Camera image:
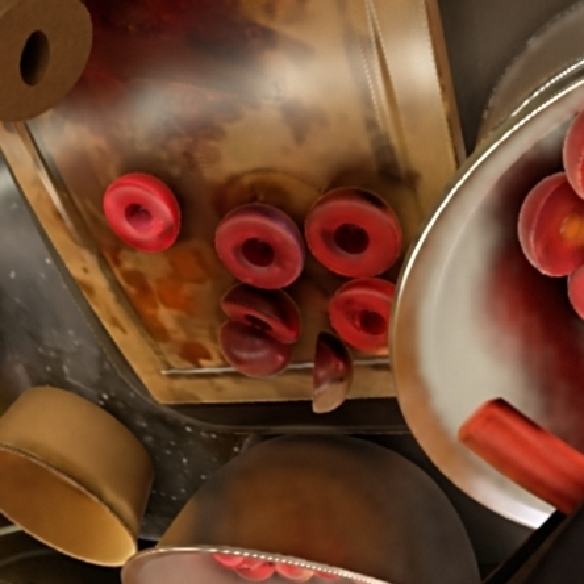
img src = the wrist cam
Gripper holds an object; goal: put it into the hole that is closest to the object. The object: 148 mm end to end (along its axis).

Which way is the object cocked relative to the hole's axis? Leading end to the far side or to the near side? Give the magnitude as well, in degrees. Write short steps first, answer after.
If it were straight, the object would be seen about 90° from end-on
It's seen about 99° from end-on
Its tail end leans 99 - 90 = 9° to the far side, so its leading end points to the near side
=> 9° to the near side

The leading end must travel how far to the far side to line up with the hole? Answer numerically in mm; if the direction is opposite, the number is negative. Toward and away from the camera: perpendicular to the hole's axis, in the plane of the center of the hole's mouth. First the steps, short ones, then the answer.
Leading end at [470, 416], hole at [35, 58]
Gap along the axis ≈ 148.0 mm
Pushed straight in, it lands at [47, 70]
Its miss has a component of 16.8 px to the far side
Scale that way ≈ 2.53 px/mm
Offset = 16.8 / 2.53 = 6.6 mm
=> -6.6
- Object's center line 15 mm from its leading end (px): [530, 457]
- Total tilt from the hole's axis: 10°
